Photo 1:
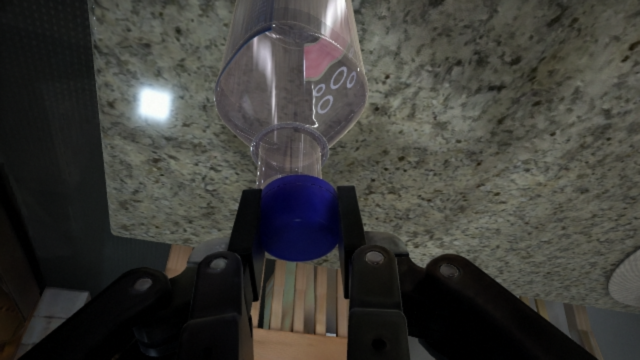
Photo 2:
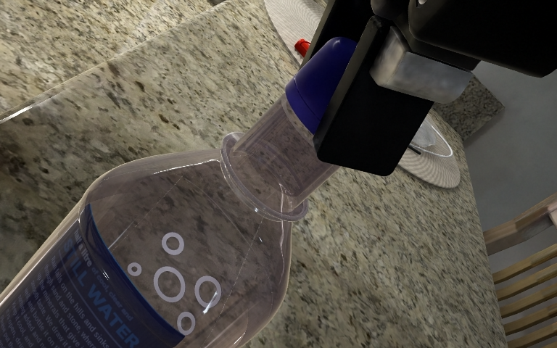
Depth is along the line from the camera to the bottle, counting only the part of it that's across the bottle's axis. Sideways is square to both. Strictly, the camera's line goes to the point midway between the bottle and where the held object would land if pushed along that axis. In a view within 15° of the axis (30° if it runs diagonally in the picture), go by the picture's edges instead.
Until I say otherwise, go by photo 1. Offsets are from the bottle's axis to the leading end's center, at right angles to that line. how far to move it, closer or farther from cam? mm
closer, 2.7 mm

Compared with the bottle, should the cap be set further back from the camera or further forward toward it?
Further forward

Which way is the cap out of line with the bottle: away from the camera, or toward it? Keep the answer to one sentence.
It is out of line away from the camera.

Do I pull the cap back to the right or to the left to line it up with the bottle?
left

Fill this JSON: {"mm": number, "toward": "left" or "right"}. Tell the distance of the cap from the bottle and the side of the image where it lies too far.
{"mm": 3.8, "toward": "right"}
